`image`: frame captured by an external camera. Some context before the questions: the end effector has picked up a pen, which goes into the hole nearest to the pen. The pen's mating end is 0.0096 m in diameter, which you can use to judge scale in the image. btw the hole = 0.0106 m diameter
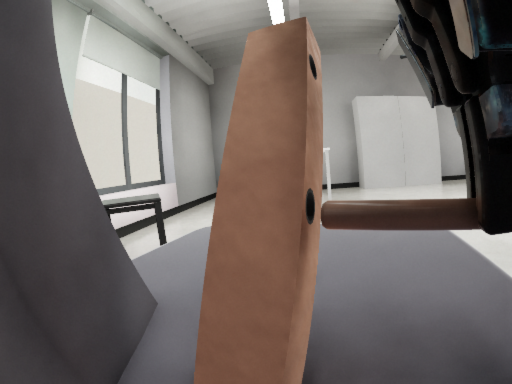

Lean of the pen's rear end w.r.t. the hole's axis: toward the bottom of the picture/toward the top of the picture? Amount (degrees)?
1° down

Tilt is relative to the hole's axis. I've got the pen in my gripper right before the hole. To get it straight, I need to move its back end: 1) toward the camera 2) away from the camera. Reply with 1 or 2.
2

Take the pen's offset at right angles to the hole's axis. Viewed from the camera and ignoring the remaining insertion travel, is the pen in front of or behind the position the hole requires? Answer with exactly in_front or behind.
in_front

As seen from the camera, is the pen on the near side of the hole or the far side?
near
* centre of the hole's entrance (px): (310, 206)
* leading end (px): (323, 214)
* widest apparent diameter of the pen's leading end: 29 px
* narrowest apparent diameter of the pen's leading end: 7 px
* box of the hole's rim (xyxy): [306, 191, 314, 221]
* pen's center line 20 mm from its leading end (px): (384, 215)
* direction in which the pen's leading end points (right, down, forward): [-0.86, 0.02, 0.51]
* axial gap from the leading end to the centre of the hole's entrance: 6 mm
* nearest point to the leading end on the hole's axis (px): (326, 206)
